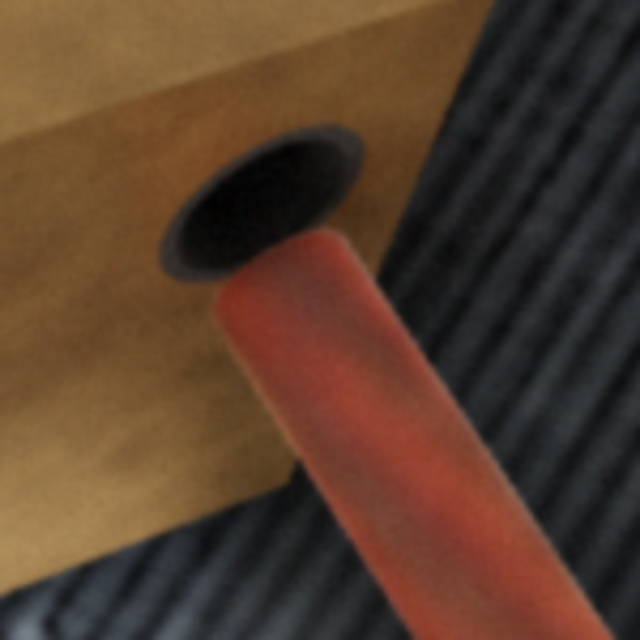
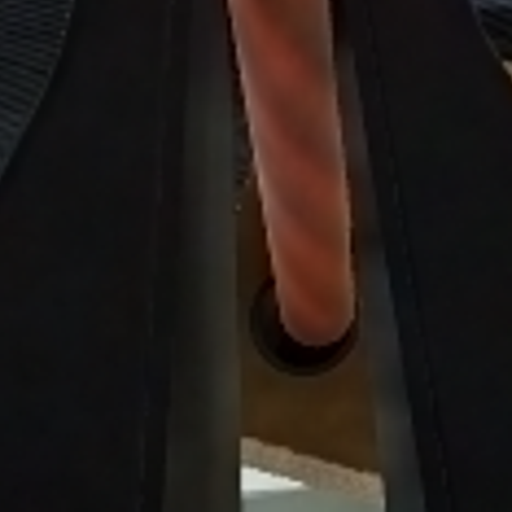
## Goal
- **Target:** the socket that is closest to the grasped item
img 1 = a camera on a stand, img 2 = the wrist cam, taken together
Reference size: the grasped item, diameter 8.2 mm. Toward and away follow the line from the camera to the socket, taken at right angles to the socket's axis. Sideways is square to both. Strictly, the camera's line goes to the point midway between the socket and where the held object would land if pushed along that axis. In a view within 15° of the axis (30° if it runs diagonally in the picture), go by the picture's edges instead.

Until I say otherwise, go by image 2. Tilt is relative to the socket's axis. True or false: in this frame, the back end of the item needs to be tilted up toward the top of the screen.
False
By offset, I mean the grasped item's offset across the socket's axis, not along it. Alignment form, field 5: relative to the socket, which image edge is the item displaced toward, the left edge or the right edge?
Right edge
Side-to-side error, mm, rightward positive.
1.5 mm
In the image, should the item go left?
Yes
